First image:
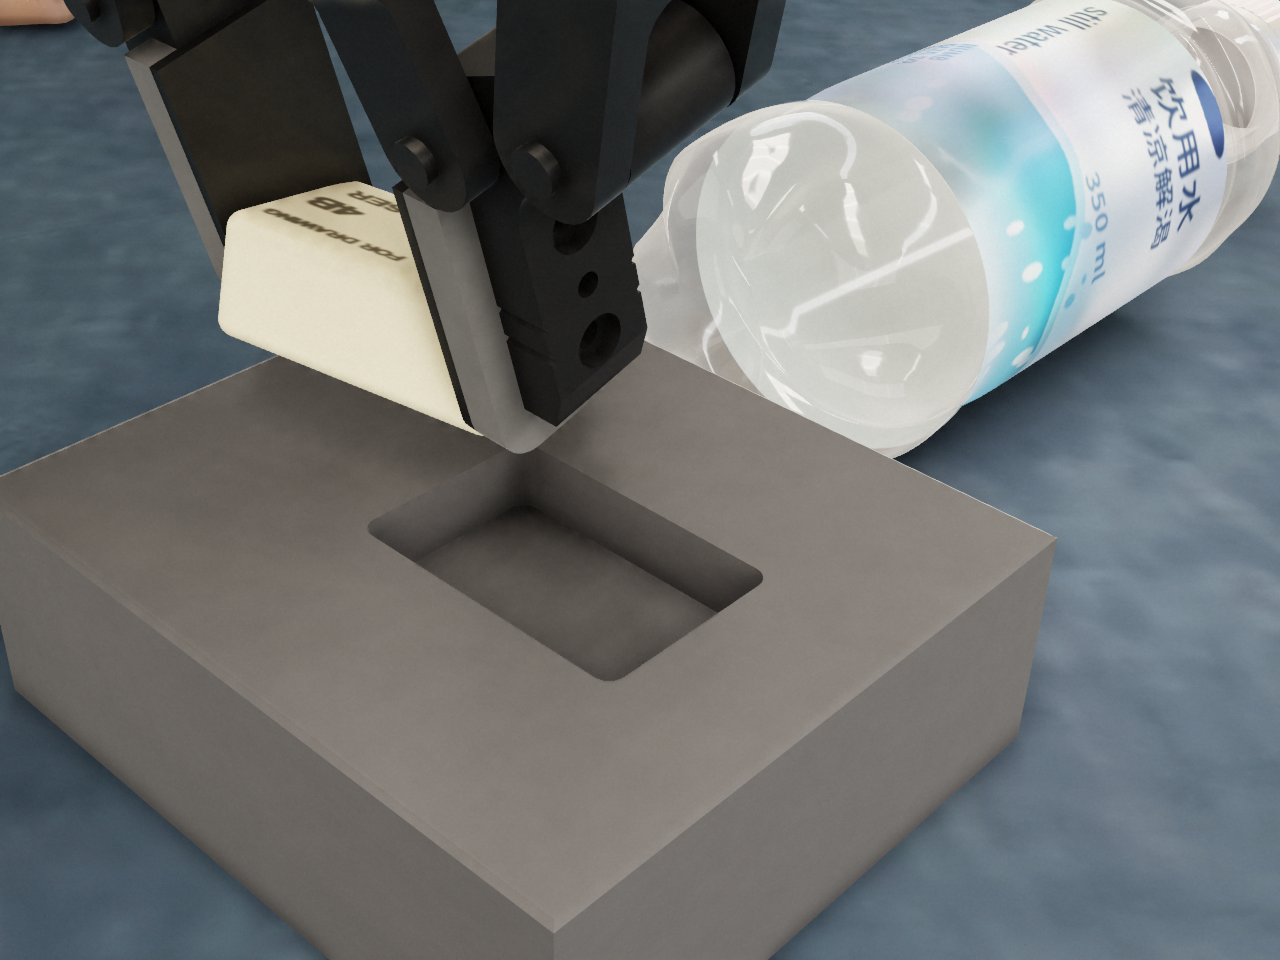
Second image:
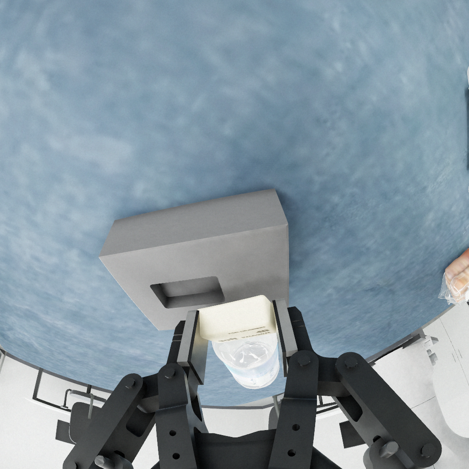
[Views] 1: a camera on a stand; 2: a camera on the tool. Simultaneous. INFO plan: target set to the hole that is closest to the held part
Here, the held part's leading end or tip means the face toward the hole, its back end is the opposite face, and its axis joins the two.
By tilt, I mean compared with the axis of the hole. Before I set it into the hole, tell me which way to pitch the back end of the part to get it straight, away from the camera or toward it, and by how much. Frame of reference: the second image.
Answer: Toward the camera by 12.3°
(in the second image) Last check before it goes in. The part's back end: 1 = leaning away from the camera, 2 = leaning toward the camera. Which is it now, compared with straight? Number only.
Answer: 1
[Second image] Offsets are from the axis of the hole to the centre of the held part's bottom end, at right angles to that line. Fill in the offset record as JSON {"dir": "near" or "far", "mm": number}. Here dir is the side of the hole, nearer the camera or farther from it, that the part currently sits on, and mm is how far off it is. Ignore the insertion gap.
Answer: {"dir": "near", "mm": 5.4}
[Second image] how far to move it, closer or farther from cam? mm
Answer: farther, 5.4 mm
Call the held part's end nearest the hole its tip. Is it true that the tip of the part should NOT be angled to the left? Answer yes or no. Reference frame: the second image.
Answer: yes
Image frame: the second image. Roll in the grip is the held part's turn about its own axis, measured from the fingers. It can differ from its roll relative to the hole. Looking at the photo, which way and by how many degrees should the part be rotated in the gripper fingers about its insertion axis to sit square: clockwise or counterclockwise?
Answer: clockwise, 14.2°
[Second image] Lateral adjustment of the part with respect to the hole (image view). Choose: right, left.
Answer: Left
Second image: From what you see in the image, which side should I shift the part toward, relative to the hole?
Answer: The left
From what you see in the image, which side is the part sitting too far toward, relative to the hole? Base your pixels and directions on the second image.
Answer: The right
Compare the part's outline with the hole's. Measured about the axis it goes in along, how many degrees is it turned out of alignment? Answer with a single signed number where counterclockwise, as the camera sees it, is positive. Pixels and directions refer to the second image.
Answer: +14.3 degrees
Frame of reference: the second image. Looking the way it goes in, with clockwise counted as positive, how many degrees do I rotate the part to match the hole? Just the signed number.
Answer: +14.3
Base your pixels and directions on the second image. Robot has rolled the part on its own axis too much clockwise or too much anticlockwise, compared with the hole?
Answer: anticlockwise
